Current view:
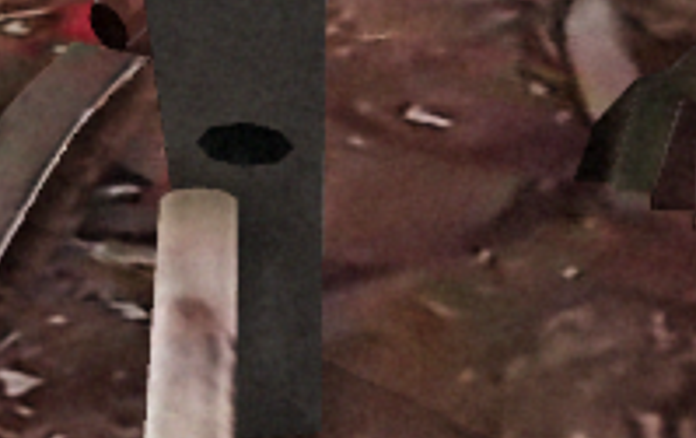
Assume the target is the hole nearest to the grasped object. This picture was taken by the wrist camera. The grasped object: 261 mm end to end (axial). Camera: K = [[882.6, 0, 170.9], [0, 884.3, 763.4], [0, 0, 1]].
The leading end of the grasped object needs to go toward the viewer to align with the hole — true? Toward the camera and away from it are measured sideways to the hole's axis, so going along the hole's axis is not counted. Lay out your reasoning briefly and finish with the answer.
Leading end at (198, 199), hole at (244, 145)
Gap along the axis ≈ 1.1 mm
Pushed straight in, it lands at (198, 195)
Its miss has a component of 49.4 px away from the viewer
Scale that way ≈ 5.79 px/mm
Offset = 49.4 / 5.79 = 8.5 mm
Answer: yes
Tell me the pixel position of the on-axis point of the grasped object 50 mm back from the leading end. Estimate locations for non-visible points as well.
(191, 394)
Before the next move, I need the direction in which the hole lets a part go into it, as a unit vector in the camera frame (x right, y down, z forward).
[0.03, -0.90, 0.44]
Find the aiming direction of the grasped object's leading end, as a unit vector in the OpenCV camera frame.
[0.03, -0.90, 0.44]
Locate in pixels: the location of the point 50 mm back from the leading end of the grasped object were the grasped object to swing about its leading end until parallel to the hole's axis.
(193, 392)
